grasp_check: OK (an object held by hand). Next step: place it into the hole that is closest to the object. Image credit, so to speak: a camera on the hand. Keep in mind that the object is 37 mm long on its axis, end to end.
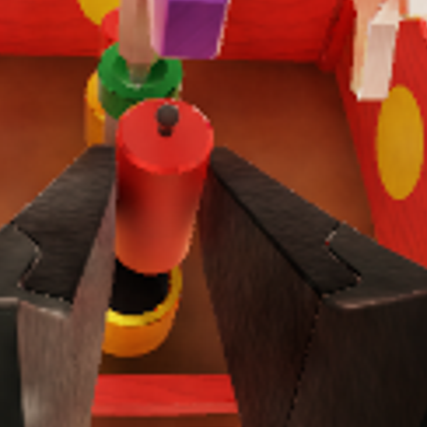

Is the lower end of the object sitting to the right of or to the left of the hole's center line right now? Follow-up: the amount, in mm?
2 mm right
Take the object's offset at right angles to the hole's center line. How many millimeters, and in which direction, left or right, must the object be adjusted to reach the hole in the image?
2 mm, left
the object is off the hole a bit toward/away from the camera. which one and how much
away, 2 mm
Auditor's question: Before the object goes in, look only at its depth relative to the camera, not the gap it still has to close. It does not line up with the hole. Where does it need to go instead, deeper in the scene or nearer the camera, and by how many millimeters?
Nearer the camera, 2 mm
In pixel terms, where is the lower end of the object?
[150, 241]
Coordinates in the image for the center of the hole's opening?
[131, 279]
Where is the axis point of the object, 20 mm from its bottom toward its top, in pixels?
[159, 178]
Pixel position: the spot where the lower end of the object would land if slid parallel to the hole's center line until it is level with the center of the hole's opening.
[145, 271]
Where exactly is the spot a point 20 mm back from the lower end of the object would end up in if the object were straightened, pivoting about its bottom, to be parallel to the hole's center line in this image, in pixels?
[159, 182]
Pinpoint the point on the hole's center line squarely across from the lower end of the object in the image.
[135, 249]
